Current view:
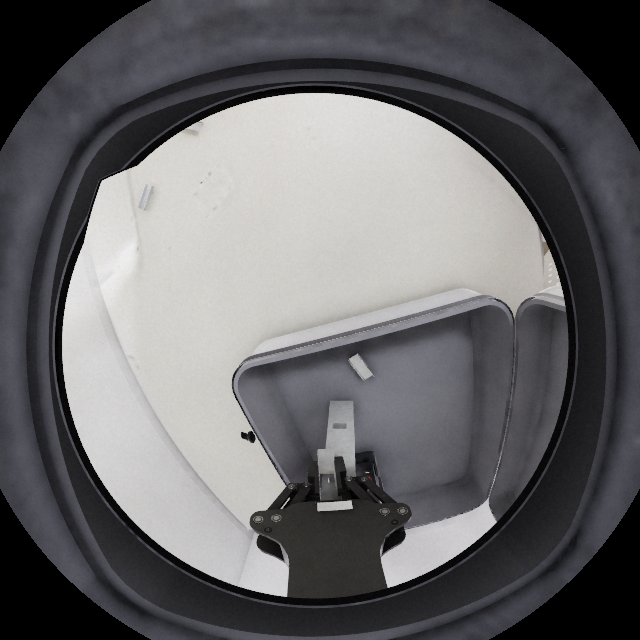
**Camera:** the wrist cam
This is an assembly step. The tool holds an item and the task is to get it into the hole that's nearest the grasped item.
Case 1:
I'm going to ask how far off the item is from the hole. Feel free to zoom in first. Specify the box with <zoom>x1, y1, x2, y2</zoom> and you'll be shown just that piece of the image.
<zoom>270, 430, 370, 530</zoom>
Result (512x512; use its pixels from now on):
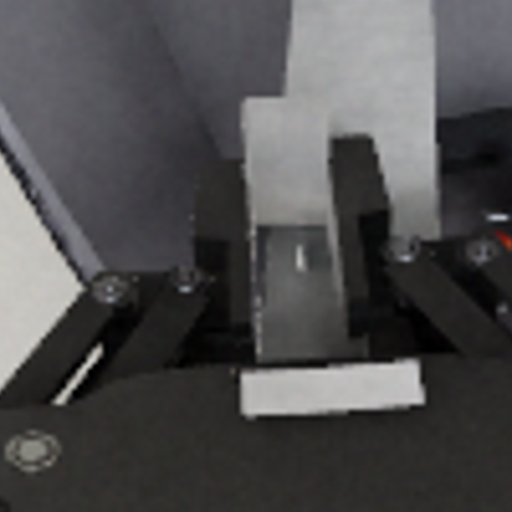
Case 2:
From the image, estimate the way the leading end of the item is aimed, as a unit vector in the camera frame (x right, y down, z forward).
[0.04, 0.95, 0.30]
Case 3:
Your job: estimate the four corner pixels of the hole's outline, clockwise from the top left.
[301, 229], [390, 230], [389, 270], [298, 268]
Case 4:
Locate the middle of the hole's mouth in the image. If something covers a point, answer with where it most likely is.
[344, 249]
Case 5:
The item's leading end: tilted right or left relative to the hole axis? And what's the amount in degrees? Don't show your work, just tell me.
0 degrees
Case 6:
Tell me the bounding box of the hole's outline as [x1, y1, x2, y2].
[298, 229, 390, 270]
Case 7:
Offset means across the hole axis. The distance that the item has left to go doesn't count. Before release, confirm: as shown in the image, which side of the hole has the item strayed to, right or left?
Left
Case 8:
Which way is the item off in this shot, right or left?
It's off to the left.
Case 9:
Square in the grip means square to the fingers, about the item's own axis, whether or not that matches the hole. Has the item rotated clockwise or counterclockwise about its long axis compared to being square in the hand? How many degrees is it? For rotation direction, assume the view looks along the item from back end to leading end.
clockwise, 5 degrees
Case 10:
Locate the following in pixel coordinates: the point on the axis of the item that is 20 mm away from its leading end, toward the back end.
[287, 162]
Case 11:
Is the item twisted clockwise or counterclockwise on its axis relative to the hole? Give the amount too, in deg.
counterclockwise, 2 degrees
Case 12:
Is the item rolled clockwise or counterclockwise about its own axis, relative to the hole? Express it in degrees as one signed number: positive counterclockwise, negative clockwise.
+2
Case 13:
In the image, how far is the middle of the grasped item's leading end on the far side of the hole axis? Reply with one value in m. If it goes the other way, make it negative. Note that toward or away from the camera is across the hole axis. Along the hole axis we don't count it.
+0.0016
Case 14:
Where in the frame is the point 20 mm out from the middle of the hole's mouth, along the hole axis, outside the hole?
[345, 175]
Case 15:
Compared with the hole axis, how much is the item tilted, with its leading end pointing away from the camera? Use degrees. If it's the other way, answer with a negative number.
0
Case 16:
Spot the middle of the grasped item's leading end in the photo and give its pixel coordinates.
[290, 237]
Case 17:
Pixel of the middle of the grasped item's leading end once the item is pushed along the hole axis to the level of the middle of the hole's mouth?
[291, 243]
